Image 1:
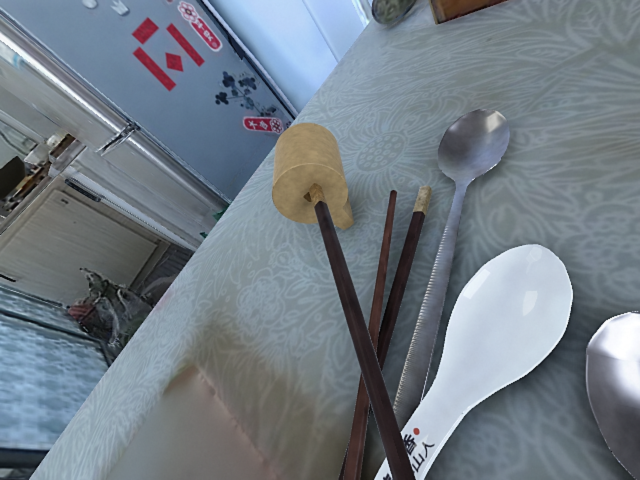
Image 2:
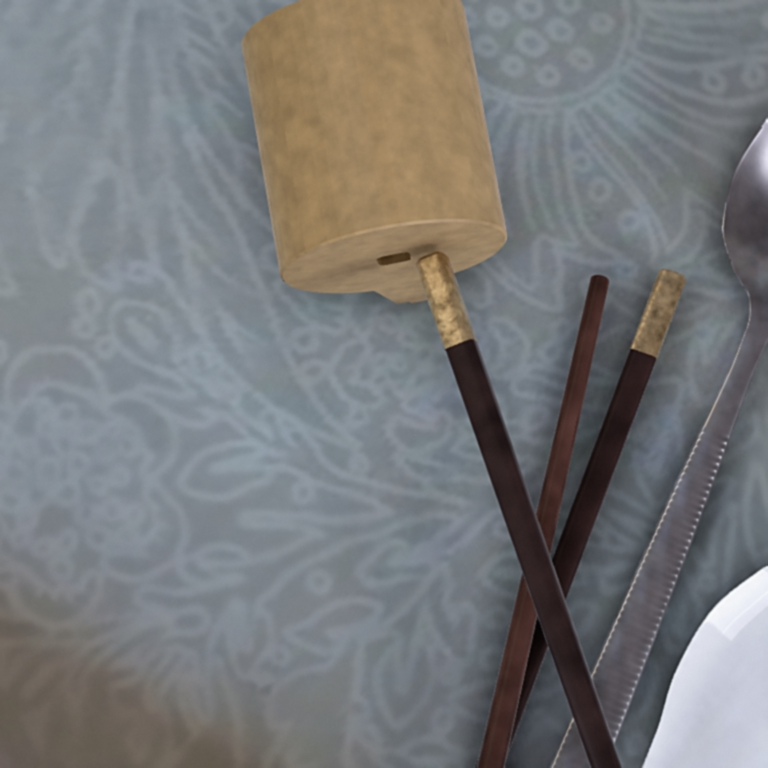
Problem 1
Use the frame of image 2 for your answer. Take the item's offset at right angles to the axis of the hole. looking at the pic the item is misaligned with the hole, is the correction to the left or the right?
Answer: to the left

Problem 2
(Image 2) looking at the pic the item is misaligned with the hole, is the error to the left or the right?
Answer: to the right

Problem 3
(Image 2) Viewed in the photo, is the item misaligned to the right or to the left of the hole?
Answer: Right

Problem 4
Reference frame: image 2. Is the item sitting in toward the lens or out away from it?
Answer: in

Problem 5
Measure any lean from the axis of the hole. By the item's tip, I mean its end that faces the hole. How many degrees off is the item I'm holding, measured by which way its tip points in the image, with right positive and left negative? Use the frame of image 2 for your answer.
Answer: -8°

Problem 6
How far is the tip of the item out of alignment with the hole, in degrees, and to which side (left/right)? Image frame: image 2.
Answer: 8 degrees, left
